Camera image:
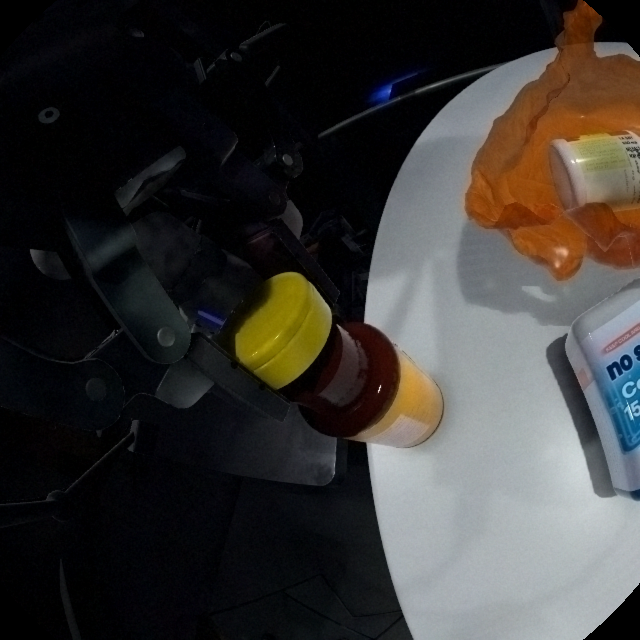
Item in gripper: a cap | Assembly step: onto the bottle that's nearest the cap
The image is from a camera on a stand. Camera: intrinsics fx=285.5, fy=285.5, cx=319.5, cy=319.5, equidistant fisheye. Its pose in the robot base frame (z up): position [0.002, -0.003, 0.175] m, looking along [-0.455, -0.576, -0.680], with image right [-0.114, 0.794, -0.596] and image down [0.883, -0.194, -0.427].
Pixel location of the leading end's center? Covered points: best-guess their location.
(283, 341)
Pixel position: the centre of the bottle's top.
(303, 357)
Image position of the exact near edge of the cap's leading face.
(316, 357)
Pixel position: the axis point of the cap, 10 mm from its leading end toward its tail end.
(263, 323)
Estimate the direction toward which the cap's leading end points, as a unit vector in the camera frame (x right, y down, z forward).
[0.56, 0.62, 0.55]
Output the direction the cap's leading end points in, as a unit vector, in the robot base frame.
[0.23, 0.01, -0.97]
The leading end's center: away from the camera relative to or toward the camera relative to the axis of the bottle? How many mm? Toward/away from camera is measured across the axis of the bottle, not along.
away, 4 mm
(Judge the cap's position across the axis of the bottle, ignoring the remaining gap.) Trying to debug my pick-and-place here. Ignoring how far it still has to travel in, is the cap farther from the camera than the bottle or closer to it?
Farther
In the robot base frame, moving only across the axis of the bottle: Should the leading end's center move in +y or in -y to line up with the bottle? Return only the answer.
+y
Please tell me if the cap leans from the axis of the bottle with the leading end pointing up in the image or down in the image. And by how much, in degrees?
down, 12°
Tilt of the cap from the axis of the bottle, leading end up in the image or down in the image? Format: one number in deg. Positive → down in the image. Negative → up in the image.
12
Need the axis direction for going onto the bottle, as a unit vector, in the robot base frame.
[0.00, 0.00, -1.00]
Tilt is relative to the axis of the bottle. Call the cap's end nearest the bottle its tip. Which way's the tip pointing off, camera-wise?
Toward the camera.
